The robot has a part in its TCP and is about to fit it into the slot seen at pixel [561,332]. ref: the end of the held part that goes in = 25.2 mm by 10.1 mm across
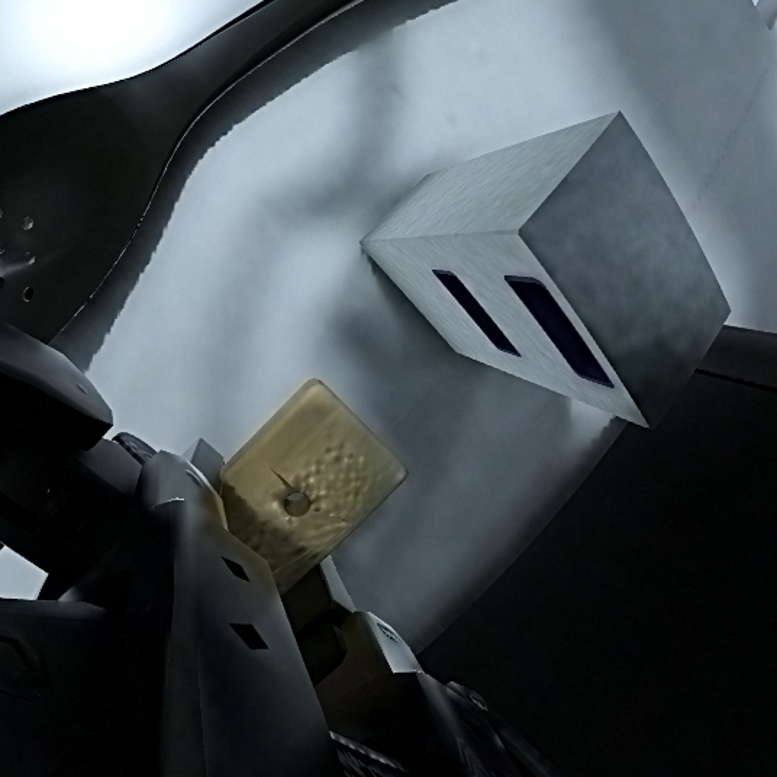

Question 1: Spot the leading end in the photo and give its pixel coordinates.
[363, 422]

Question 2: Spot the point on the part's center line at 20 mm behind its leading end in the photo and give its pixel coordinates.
[287, 496]

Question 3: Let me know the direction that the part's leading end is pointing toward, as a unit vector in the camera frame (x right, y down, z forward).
[0.71, -0.70, 0.09]

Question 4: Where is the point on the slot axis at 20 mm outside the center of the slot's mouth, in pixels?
[492, 412]

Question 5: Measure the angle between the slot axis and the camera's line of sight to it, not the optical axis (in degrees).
70 degrees

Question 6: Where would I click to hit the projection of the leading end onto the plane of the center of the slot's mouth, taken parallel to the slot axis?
[497, 280]

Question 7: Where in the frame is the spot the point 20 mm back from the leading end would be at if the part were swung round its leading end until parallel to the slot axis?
[287, 495]

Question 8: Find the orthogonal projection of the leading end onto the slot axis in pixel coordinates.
[425, 482]

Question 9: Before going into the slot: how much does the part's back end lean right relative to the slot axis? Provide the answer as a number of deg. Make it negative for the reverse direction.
0

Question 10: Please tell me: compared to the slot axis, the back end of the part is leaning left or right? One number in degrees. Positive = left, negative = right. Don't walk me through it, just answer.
0

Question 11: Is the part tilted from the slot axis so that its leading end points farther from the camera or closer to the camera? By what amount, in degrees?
Farther, 1 degree

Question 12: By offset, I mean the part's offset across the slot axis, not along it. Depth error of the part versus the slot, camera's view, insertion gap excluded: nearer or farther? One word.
farther

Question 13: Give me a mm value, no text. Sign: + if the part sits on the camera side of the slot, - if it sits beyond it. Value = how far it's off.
-2.4

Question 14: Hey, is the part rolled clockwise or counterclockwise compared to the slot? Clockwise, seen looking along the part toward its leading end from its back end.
Counterclockwise

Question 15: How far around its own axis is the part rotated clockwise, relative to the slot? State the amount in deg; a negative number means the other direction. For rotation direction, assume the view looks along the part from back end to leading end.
-9
